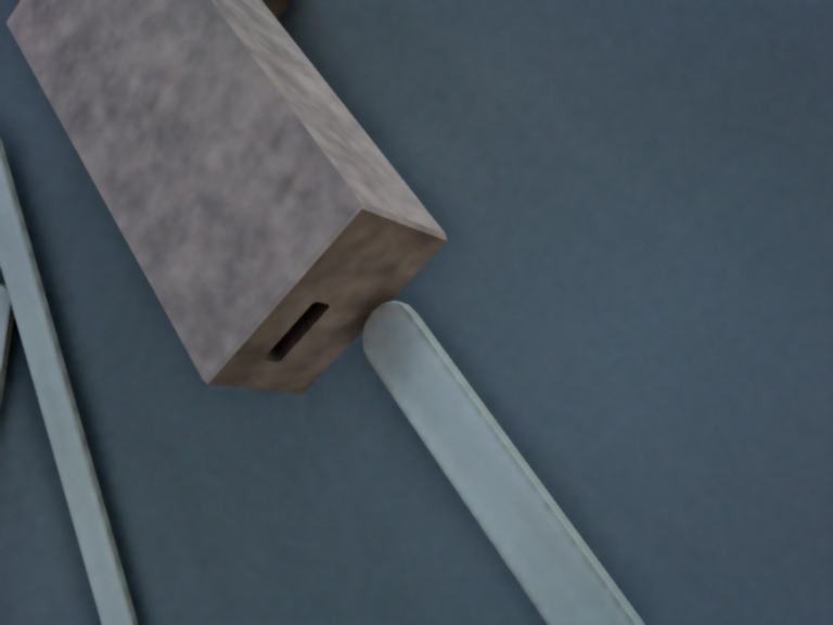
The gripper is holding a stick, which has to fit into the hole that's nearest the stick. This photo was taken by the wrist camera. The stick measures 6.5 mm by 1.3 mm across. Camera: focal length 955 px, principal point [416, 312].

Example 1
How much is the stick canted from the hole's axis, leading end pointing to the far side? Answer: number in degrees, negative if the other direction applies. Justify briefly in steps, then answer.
Leading end at [375, 312]
20 mm back along its center line: [501, 491]
If it were straight, that would be at [499, 491]
The difference has a component of 1.3 px to the far side
At about 3.65 px/mm, that's 1.3 / 3.65 = 0.4 mm
Its tail end leans asin(0.4 / 20) = 1° that way, so its leading end points to the near side
So: -1
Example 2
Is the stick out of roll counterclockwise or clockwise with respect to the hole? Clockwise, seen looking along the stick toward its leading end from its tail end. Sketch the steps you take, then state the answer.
Across its leading end, its midline runs from [358, 334] to [392, 290]
Matched to the hole, that would run from [355, 333] to [395, 291]
So it's rolled about 8° counterclockwise
So: Counterclockwise
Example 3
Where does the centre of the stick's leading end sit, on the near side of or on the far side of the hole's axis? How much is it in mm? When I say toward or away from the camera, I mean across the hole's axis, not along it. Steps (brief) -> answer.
Leading end at [375, 312], hole at [296, 332]
Gap along the axis ≈ 0.9 mm
Pushed straight in, it lands at [370, 305]
Its miss has a component of 17.6 px to the far side
Scale that way ≈ 5.73 px/mm
Offset = 17.6 / 5.73 = 3.1 mm
So: 3.1 mm to the far side
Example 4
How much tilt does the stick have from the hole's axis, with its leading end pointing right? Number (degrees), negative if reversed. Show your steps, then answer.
Leading end at [375, 312]
20 mm back along its center line: [501, 491]
If it were straight, that would be at [499, 491]
The difference has a component of 1.5 px right
At about 12.46 px/mm, that's 1.5 / 12.46 = 0.1 mm
Its tail end leans asin(0.1 / 20) = 0° that way
So: 0
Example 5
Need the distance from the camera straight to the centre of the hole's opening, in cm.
8.4 cm
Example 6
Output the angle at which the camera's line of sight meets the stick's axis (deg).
62
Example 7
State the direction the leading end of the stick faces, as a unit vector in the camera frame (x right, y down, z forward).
[-0.53, -0.72, 0.45]
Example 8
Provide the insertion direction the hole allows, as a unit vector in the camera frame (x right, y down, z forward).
[-0.52, -0.72, 0.47]
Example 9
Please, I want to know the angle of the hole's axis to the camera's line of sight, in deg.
59
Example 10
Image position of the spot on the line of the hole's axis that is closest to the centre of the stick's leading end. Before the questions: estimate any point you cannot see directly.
[301, 340]
